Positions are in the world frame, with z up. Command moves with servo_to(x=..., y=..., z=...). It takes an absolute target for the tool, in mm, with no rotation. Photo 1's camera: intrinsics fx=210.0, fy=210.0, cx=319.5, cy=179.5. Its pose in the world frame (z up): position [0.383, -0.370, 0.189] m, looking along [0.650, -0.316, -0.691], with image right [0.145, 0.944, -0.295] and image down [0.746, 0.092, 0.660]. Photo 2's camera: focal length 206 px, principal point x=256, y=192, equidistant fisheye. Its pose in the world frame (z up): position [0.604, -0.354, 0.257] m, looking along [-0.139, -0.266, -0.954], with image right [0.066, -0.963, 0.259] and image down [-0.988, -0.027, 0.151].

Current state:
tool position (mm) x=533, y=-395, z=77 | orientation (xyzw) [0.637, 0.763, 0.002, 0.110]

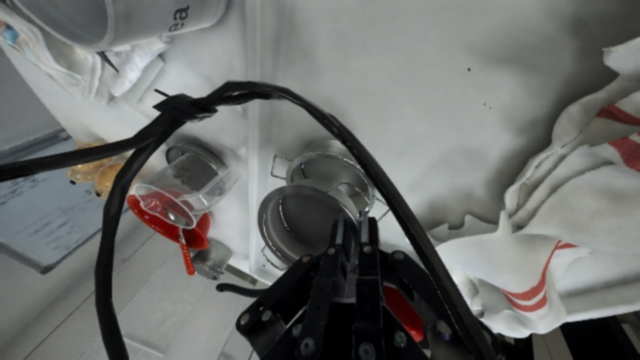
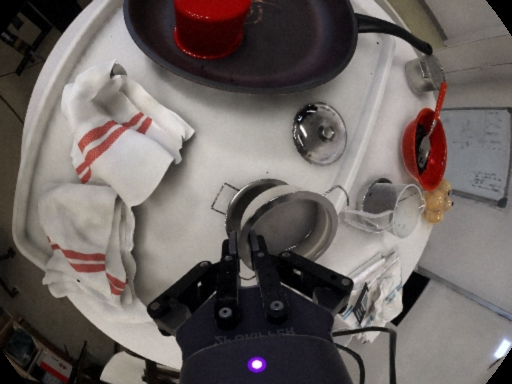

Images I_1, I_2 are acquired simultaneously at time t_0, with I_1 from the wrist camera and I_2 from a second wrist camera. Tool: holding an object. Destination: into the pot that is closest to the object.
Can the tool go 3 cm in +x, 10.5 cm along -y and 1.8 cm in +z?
servo_to(x=563, y=-500, z=95)

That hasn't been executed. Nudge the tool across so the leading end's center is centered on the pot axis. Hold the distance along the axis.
servo_to(x=525, y=-391, z=77)
